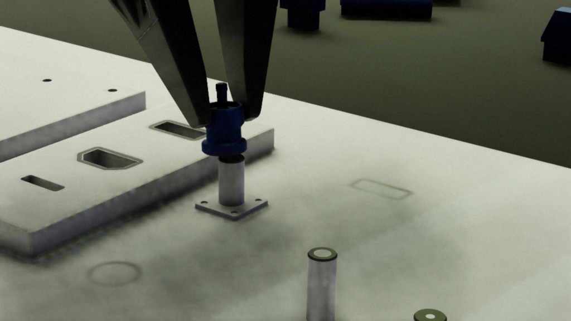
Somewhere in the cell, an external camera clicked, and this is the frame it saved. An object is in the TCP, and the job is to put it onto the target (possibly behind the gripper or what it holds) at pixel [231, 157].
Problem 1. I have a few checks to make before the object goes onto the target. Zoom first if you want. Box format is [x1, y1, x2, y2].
[160, 70, 280, 190]
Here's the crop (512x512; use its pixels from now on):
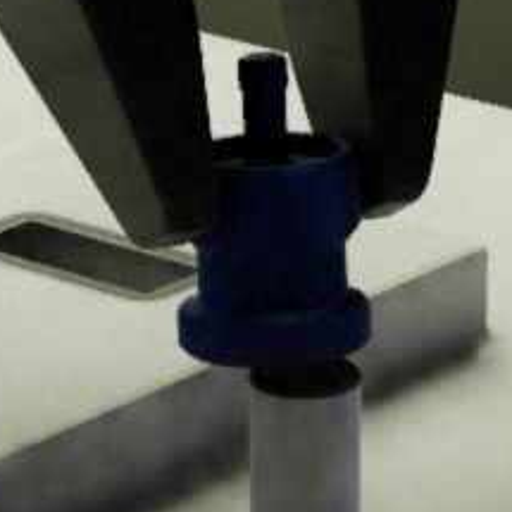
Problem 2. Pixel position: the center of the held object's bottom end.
(275, 343)
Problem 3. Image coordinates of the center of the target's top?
(304, 371)
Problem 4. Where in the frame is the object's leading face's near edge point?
(274, 369)
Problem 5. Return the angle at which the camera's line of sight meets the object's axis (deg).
75°
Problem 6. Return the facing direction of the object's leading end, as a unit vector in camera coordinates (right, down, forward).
[0.03, 0.96, 0.27]
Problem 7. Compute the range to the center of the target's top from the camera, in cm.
35.7 cm
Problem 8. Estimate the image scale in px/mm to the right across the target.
13.5
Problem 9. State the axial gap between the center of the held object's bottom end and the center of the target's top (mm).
1.4 mm
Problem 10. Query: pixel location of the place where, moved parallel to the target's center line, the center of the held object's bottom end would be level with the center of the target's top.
(275, 361)
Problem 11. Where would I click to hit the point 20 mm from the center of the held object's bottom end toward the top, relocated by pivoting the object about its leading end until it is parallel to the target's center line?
(274, 87)
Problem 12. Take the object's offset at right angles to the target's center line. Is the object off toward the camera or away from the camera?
away from the camera
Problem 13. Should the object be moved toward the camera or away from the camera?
toward the camera
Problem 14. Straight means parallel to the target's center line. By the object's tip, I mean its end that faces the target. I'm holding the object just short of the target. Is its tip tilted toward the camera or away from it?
Toward the camera.
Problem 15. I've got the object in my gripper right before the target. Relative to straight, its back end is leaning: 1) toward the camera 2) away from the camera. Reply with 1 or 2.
2
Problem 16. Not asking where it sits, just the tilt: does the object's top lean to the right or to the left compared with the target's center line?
left
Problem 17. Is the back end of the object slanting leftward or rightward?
It slants leftward.
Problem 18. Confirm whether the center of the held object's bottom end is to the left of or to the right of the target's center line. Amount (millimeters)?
left, 2.2 mm
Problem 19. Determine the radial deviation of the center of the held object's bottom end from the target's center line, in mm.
2.9 mm
